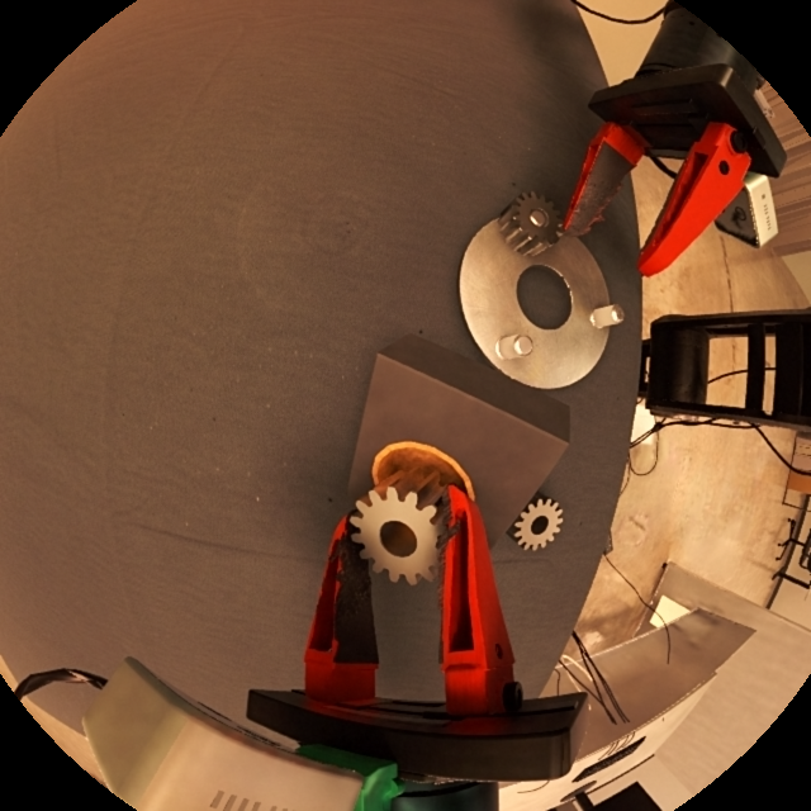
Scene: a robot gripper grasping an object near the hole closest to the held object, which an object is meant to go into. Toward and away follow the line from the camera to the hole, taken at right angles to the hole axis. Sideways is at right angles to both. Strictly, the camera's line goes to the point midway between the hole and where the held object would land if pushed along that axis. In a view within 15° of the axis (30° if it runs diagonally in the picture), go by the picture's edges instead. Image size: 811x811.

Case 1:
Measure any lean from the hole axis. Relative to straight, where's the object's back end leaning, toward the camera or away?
It's leaning toward the camera.

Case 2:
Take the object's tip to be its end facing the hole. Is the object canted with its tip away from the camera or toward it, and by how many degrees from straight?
Tip away from the camera, 18°

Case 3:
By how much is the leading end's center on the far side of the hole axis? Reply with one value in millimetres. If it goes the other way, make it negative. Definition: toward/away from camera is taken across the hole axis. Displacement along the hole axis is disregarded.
3.8

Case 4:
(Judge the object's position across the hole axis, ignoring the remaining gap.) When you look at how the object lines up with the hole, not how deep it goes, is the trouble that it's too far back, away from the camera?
Yes

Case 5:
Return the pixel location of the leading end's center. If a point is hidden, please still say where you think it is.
(422, 513)

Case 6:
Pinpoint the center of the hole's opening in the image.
(420, 489)

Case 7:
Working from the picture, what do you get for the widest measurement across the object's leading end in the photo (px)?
96 px

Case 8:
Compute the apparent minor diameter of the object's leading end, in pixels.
82 px

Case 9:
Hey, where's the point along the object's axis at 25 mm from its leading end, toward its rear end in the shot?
(398, 538)

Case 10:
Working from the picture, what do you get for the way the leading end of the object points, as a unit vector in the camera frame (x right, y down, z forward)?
[0.40, -0.10, 0.91]

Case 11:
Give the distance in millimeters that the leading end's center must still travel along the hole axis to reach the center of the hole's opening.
8.3 mm

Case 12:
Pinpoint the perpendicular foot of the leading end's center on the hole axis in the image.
(413, 500)

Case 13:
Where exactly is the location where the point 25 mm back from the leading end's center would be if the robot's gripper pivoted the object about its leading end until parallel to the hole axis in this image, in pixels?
(397, 554)

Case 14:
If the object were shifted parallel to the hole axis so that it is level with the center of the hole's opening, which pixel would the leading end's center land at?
(429, 501)
